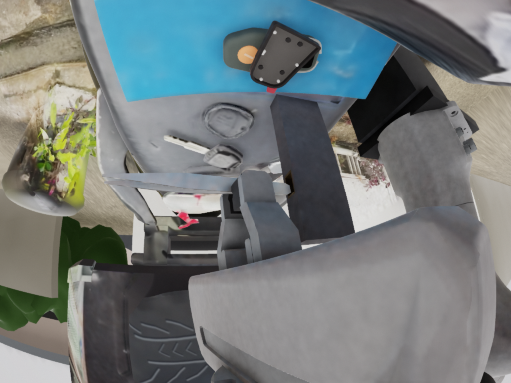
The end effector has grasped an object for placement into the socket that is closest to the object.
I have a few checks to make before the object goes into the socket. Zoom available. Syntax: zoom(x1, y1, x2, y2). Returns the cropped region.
zoom(220, 140, 320, 240)
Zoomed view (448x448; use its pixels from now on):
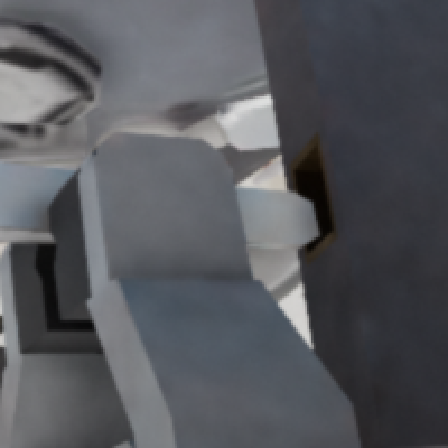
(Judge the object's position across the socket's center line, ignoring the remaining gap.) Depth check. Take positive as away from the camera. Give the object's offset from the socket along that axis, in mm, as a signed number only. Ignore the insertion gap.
-5.0
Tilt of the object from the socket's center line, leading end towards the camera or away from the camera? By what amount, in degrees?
Away, 10 deg
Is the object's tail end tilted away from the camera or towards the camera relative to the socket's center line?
Towards
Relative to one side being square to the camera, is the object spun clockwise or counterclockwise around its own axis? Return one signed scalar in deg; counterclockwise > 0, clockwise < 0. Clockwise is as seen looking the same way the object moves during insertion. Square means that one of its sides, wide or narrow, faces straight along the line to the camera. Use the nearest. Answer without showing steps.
+25
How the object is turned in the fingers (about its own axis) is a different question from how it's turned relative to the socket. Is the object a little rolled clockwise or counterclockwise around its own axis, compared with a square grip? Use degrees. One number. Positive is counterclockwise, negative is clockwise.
0
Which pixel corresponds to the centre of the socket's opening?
(312, 198)
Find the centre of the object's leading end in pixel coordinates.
(312, 221)
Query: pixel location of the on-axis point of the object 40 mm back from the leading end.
(49, 205)
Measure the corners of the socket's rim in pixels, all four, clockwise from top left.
(317, 143), (333, 230), (308, 254), (293, 170)
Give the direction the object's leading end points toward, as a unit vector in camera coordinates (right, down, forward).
[0.88, 0.05, 0.47]
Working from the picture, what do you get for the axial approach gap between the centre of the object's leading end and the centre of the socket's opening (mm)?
2.3 mm
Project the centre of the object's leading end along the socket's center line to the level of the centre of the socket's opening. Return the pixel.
(327, 222)
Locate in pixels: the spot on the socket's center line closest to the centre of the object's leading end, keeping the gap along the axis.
(298, 198)
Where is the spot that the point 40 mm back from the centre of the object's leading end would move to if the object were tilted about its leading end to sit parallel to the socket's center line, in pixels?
(33, 209)
